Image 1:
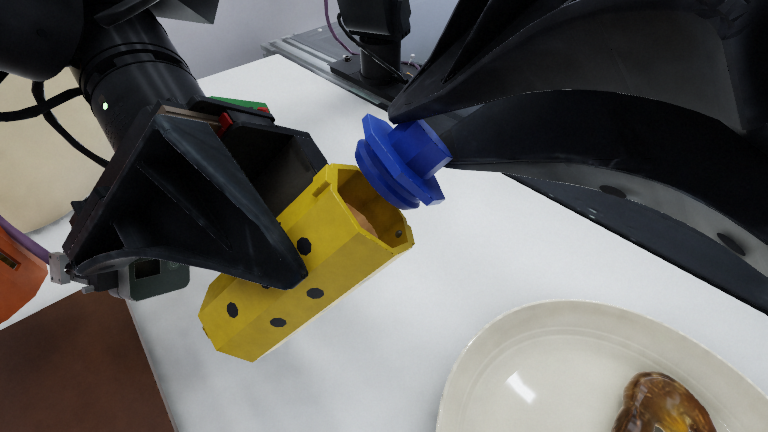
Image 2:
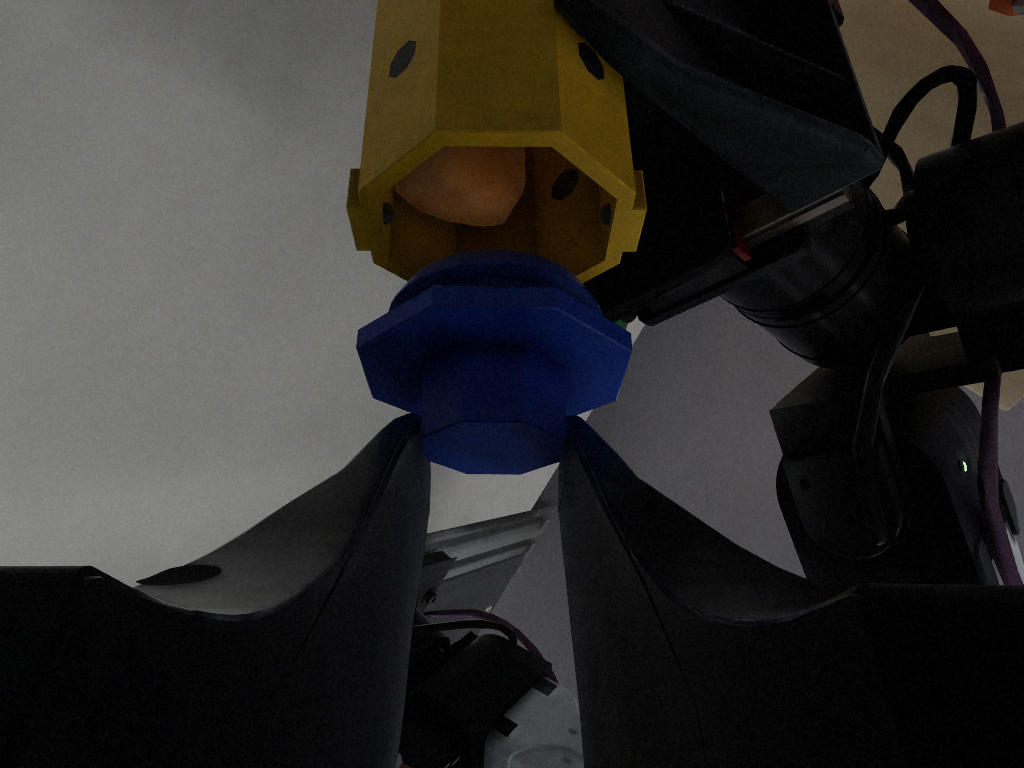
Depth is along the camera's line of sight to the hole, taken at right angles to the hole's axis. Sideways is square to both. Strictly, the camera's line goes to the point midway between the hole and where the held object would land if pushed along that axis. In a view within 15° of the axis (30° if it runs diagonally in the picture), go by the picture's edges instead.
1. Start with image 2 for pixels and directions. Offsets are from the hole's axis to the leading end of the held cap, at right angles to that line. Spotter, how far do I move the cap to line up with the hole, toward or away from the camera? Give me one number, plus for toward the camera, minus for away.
+13 mm
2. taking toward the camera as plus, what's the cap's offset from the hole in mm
-13 mm
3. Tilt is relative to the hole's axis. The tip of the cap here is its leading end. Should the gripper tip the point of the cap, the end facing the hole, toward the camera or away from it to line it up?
Away from it
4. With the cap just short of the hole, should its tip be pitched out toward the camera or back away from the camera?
Back away from the camera
